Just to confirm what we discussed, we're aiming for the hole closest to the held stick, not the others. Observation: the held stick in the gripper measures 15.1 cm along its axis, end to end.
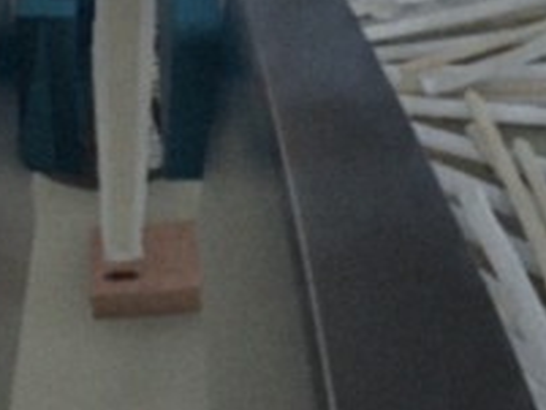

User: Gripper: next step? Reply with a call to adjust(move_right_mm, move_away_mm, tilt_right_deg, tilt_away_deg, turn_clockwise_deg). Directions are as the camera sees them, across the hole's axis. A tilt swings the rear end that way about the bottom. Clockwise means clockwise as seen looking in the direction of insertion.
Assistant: adjust(-1.0, 4.7, -3, 10, 0)
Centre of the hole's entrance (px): (121, 276)
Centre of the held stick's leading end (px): (122, 258)
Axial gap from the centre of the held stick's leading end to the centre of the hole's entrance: 18.2 mm
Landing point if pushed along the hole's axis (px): (126, 288)
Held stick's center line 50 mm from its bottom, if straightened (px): (110, 143)
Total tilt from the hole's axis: 10 degrees
